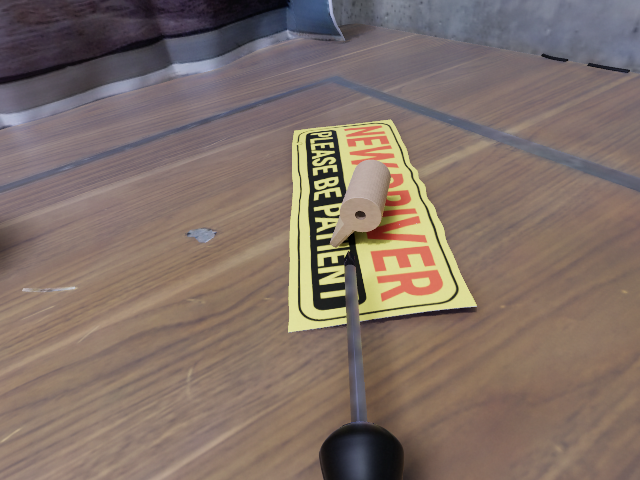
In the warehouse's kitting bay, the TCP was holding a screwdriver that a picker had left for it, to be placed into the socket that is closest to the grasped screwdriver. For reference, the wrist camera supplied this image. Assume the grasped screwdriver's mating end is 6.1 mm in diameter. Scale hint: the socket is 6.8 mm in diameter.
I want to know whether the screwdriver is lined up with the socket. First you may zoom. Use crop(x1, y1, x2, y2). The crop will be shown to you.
crop(290, 180, 400, 290)
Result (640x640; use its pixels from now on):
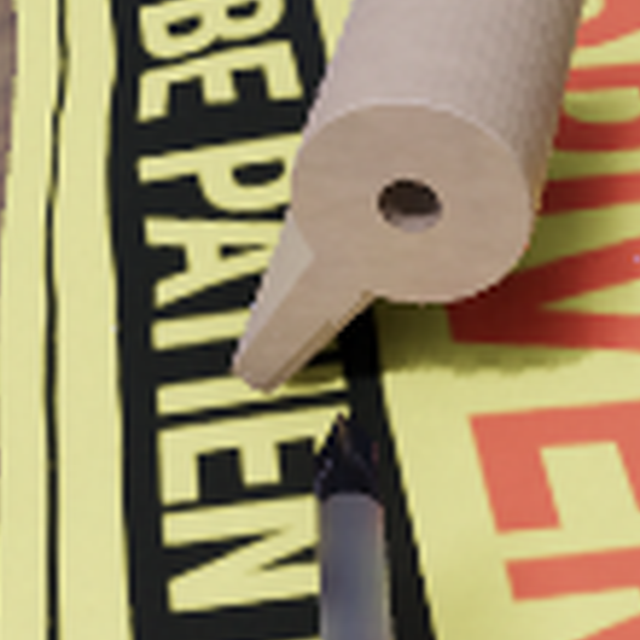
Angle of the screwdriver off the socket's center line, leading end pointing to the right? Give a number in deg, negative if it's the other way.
-12
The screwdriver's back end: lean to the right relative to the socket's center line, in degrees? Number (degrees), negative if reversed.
12
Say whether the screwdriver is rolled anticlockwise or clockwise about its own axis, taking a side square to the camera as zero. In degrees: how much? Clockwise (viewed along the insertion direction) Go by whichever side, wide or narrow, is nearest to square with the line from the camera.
Unclear from this view: somewhere between 49° clockwise and 19° clockwise. I'd look again from closer, or from another side.
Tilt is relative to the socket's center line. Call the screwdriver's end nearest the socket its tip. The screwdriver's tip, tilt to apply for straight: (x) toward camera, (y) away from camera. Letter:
x
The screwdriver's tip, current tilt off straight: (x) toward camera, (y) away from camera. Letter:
y
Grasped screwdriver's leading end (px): (343, 418)
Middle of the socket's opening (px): (409, 206)
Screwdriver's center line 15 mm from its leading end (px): (349, 525)
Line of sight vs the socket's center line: 37°
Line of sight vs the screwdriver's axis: 39°
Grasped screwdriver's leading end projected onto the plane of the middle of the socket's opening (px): (407, 204)
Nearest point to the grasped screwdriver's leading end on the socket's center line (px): (345, 419)
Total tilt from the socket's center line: 13°
